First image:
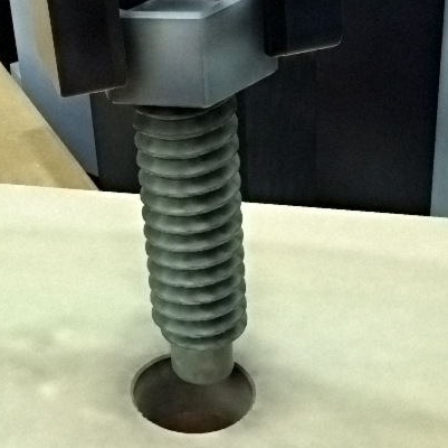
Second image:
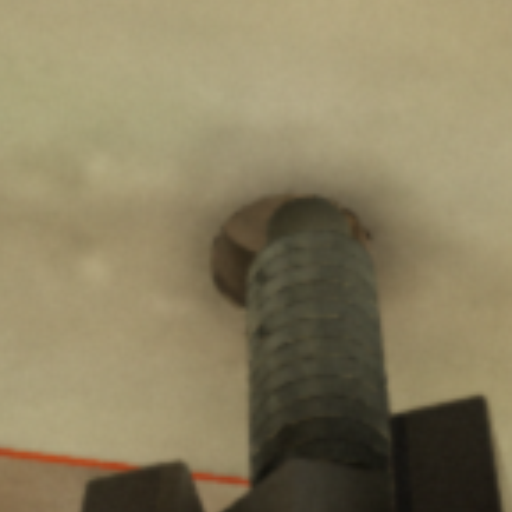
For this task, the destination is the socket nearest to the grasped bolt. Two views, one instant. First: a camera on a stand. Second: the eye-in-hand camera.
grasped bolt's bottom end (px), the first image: x=202, y=367
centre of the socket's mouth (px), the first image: x=192, y=390
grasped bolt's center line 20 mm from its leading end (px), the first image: x=193, y=233
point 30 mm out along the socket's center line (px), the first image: x=178, y=181
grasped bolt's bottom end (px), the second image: x=307, y=228
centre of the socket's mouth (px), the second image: x=292, y=260
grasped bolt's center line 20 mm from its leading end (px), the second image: x=316, y=369
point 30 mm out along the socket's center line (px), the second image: x=308, y=488
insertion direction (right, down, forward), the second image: [-0.10, -0.60, 0.79]
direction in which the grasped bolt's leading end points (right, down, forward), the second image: [-0.09, -0.59, 0.80]
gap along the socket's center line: 0.4 mm
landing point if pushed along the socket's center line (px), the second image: x=307, y=225
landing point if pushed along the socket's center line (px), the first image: x=203, y=369
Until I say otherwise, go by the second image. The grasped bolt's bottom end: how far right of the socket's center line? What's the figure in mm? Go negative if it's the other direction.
+1.6
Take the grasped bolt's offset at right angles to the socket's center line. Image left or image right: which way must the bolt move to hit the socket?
Image left
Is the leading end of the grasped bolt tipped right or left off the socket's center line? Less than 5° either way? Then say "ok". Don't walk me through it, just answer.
ok
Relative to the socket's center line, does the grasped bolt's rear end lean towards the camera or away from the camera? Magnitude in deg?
1° towards
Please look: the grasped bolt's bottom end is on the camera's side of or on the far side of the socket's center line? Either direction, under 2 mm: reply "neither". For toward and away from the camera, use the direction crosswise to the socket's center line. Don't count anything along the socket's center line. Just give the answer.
camera's side
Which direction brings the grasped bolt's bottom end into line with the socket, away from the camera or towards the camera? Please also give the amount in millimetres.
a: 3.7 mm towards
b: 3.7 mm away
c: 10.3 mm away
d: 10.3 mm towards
b
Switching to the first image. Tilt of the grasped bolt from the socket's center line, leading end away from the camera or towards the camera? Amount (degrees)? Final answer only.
1° towards
